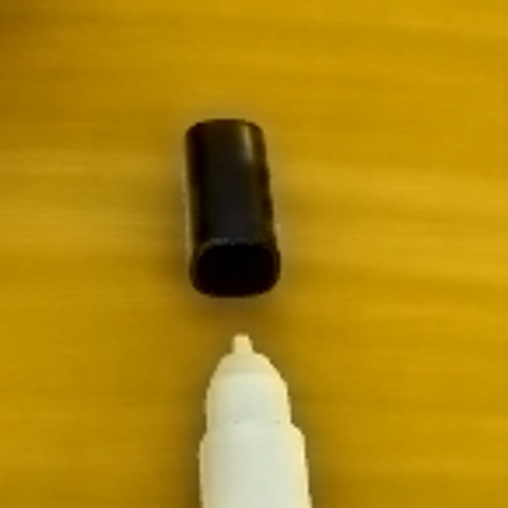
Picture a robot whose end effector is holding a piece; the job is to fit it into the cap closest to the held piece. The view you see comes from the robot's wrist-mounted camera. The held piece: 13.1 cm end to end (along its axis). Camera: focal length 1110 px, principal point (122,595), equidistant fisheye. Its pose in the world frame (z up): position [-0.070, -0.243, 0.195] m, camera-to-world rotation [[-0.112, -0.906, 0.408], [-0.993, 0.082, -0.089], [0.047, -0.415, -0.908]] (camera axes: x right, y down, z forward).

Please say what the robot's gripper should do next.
It's lined up and straight, so push it straight in.
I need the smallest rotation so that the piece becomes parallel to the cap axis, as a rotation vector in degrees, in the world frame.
[0, -1, 0]
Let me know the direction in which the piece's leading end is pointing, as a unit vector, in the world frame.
[1.00, -0.10, -0.01]
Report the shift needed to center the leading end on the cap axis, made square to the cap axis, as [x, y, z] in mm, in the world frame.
[0.0, 0.1, 1.5]
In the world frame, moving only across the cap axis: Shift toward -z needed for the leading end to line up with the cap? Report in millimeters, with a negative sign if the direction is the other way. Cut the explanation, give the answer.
-1.5
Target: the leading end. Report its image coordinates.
(240,337)
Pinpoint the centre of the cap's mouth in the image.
(235,269)
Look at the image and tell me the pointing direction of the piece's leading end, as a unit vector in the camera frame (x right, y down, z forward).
[-0.02, -0.90, 0.43]
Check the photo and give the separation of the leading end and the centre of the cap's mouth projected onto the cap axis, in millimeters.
15.6 mm
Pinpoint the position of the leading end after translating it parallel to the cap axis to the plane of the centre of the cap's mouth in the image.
(235,274)
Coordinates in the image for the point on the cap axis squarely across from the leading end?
(240,332)
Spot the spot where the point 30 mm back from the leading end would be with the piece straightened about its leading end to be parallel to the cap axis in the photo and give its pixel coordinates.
(251,474)
